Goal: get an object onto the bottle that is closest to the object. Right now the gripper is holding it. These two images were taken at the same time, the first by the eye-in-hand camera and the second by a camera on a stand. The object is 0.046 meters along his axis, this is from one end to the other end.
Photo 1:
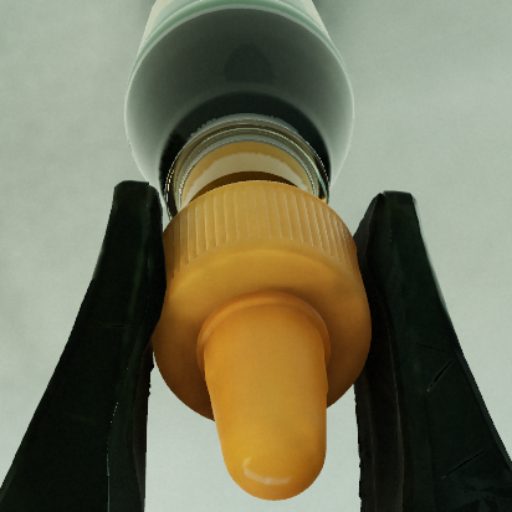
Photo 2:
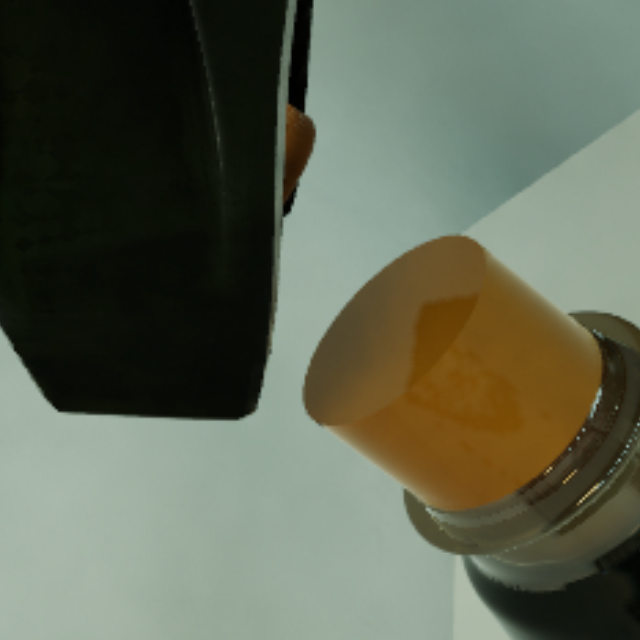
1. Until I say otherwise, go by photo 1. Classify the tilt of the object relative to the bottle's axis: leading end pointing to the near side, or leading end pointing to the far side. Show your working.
Leading end at (255, 274)
30 mm back along its center line: (269, 392)
If it were straight, that would be at (265, 385)
The difference has a component of 7.4 px to the far side
At about 6.69 px/mm, that's 7.4 / 6.69 = 1.1 mm
Its tail end leans asin(1.1 / 30) = 2° that way, so its leading end points to the near side
Final answer: Near side
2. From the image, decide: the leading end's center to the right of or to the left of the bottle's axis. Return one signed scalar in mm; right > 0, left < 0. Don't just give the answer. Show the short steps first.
Leading end at (255, 274), bottle at (249, 238)
Gap along the axis ≈ 21.4 mm
Pushed straight on, it lands at (250, 217)
Its miss has a component of 2.2 px right
Scale that way ≈ 5.73 px/mm
Offset = 2.2 / 5.73 = 0.4 mm
Final answer: 0.4
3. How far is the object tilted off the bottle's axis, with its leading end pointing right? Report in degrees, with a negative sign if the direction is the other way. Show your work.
Leading end at (255, 274)
30 mm back along its center line: (269, 392)
If it were straight, that would be at (265, 385)
The difference has a component of 3.9 px right
At about 8.03 px/mm, that's 3.9 / 8.03 = 0.5 mm
Its tail end leans asin(0.5 / 30) = 1° that way, so its leading end points left
Final answer: -1
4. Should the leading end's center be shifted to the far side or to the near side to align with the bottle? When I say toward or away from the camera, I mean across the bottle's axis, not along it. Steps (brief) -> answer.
Photo 1: leading end at (255, 274), bottle at (249, 238)
Photo 2: leading end at (208, 232), bottle at (387, 328)
Let g be the gap along the axis, d the offset away from photo 1's camera, and s the offset to the right in photo 1
s ≈ 0.4 mm
In photo 1 it looks 5.5 mm out along the axis: 0.43 g + 0.9 d = 5.5
In photo 2 it looks 20.1 mm out along the axis: 0.91 g - 0.14 d + 0.4 s = 20.1
Solving: g = 21.3 mm, d = -4.1 mm
Final answer: Far side
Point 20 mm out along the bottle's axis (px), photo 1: (254, 293)
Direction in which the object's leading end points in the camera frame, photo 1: [-0.07, -0.46, 0.88]
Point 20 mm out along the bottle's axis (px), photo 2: (244, 216)
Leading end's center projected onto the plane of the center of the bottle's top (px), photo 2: (358, 350)
